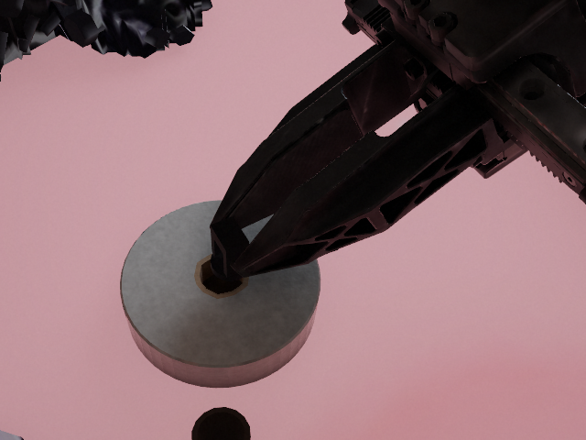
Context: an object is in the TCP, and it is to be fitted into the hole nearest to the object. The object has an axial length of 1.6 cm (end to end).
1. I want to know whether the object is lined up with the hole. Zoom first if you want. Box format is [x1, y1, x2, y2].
[150, 190, 300, 340]
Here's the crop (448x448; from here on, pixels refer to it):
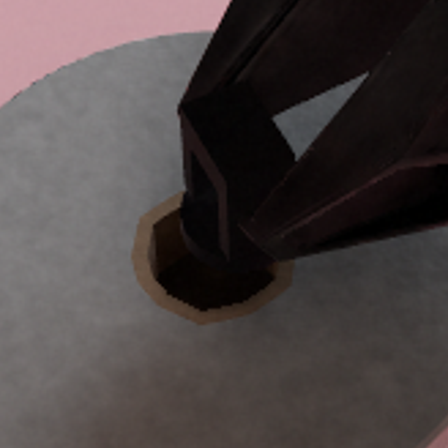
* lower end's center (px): [239, 226]
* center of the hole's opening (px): [214, 251]
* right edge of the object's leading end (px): [298, 224]
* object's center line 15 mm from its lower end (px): [237, 136]
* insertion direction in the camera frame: [-0.07, 0.63, 0.78]
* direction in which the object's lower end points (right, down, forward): [-0.07, 0.62, 0.78]
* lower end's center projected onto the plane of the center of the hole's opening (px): [240, 276]

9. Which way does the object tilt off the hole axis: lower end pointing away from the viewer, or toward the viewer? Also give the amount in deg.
away, 0.6 degrees

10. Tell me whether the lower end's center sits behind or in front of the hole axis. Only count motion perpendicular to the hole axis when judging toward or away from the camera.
in front

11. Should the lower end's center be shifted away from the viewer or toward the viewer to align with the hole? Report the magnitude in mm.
away, 3.2 mm
